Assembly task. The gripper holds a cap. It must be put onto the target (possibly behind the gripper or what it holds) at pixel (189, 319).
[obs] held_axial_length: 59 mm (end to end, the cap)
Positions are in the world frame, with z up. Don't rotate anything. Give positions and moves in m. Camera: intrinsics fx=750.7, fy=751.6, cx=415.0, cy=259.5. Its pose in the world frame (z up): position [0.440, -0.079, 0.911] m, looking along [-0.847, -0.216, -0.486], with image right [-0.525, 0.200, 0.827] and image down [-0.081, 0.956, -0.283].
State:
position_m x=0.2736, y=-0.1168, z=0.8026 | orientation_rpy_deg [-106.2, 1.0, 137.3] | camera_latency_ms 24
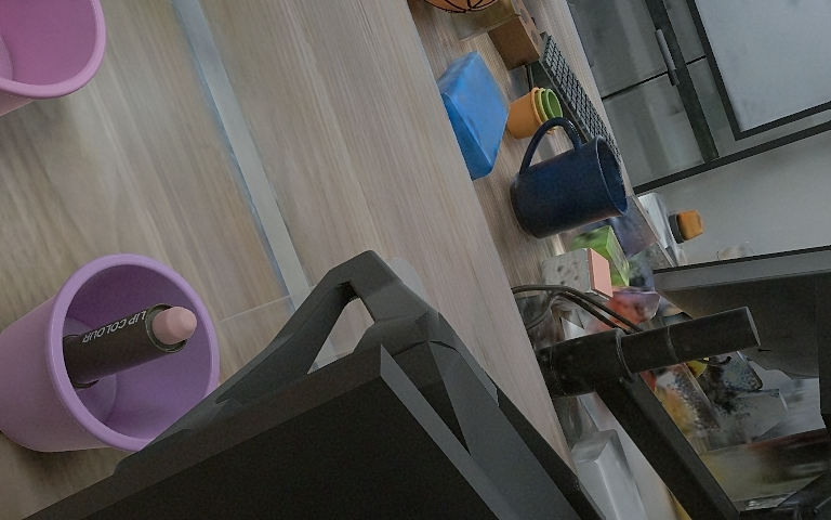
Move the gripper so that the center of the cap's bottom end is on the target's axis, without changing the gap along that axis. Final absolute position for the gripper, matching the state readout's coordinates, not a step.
x=0.2780, y=-0.1291, z=0.8026
